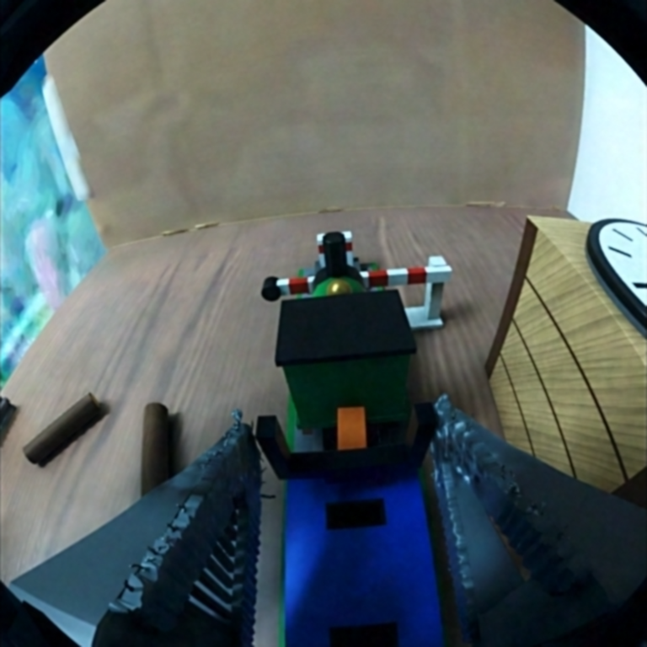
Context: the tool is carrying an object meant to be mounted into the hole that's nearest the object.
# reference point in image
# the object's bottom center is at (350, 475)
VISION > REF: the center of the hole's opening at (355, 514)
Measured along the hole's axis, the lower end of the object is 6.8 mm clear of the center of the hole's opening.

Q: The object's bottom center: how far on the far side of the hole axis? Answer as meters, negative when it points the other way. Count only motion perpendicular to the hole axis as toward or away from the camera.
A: 0.0148
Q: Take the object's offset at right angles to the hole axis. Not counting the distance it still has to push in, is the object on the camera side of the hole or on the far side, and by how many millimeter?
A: On the far side, 14.8 mm.
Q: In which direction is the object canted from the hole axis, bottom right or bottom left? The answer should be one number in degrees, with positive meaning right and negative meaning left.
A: 0
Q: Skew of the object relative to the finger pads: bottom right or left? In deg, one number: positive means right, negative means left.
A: 1
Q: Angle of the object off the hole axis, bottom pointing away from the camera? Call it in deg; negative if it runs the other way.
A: -1
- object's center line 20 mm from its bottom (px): (348, 454)
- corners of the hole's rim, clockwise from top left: (327, 505), (381, 500), (383, 522), (328, 527)
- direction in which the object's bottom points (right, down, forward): [0.10, 0.75, 0.65]
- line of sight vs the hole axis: 15°
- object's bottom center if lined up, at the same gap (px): (355, 510)
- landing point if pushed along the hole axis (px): (350, 481)
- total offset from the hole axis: 0.0148 m
